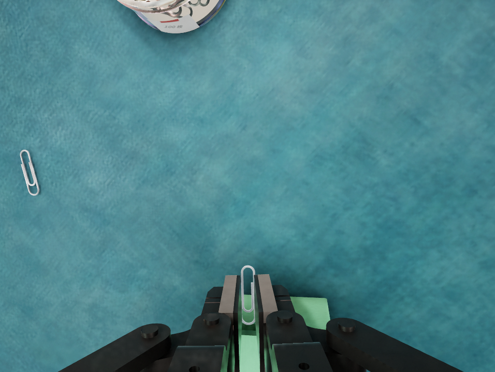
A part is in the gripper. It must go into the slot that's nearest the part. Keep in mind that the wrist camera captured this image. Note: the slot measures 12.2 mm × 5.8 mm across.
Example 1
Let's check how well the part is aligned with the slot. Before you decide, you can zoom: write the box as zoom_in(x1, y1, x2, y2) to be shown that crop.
zoom_in(210, 260, 310, 360)
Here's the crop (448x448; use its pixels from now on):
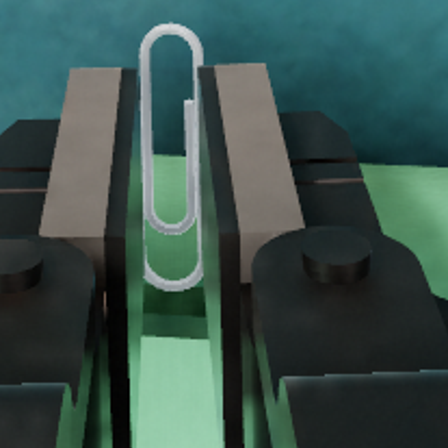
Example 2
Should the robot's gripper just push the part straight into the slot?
Not yet. Turn the part 2.3° clockwise, as seen from its tail end. Then push it straight in.
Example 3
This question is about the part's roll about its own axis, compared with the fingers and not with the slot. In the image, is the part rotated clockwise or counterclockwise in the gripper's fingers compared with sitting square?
clockwise
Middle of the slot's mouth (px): x=174, y=299
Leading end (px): x=172, y=290
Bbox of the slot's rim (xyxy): [110, 282, 237, 318]
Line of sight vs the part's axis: 61.1°
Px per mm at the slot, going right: 9.8
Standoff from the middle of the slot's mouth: 0.9 mm
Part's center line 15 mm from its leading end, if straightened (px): x=168, y=148
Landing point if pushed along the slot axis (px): x=173, y=299
